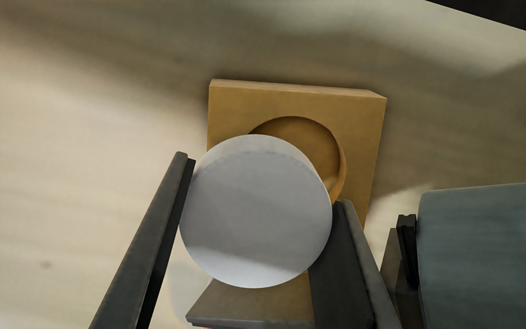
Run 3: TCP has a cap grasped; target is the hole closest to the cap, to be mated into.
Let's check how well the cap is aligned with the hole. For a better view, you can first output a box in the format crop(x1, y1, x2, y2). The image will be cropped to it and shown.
crop(70, 0, 370, 300)
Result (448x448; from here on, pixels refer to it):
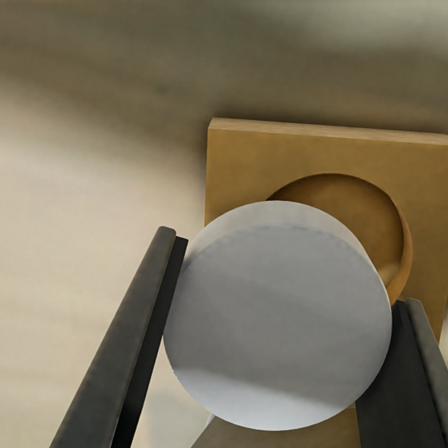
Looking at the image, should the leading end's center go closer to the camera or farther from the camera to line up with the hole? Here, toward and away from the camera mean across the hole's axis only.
Farther
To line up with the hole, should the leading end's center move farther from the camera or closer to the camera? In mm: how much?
Farther, 6.1 mm
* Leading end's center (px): (275, 299)
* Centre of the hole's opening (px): (327, 258)
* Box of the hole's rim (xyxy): [240, 173, 412, 336]
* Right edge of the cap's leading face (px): (374, 274)
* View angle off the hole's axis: 21°
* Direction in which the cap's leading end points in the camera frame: [-0.06, -0.32, 0.95]
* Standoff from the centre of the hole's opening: 35.0 mm
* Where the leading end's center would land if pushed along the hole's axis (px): (270, 254)
